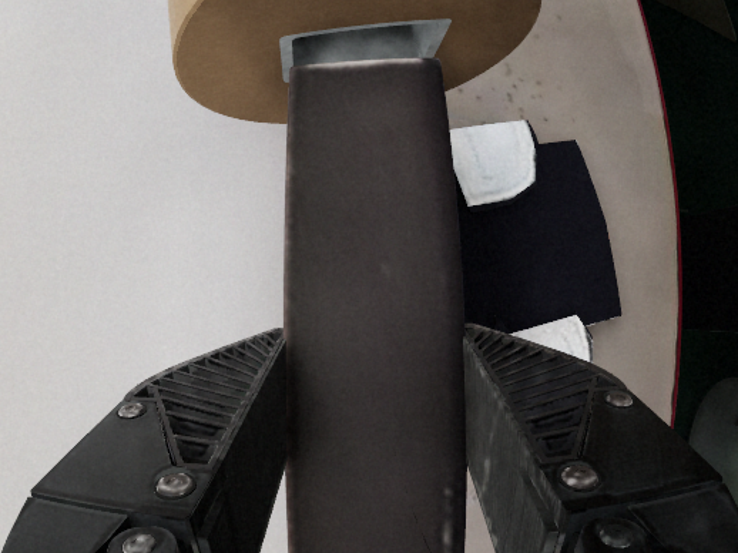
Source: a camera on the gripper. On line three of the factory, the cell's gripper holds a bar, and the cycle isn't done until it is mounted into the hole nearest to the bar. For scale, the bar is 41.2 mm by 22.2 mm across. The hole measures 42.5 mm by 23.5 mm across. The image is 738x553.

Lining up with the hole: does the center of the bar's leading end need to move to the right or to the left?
Right
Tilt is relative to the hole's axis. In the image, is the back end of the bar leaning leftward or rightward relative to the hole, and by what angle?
Leftward, 10°
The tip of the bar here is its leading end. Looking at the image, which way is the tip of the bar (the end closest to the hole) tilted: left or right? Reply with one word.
right
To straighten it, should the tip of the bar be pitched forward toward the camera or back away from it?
The tip should be pitched forward toward the camera.
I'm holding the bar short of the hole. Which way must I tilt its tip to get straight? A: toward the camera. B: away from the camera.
A
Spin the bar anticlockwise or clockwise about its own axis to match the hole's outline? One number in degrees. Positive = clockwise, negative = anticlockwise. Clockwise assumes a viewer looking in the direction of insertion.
10
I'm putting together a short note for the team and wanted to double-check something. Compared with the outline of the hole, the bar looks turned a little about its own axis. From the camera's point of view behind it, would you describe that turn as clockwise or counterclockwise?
Counterclockwise
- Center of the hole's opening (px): (363, 49)
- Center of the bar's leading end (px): (366, 80)
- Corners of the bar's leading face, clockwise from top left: (288, 64), (440, 55), (435, 99), (303, 106)
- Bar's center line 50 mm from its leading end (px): (372, 244)
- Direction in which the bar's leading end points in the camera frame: [-0.01, -0.99, 0.13]
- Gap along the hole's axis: 11 mm
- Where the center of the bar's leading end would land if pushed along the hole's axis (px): (358, 50)
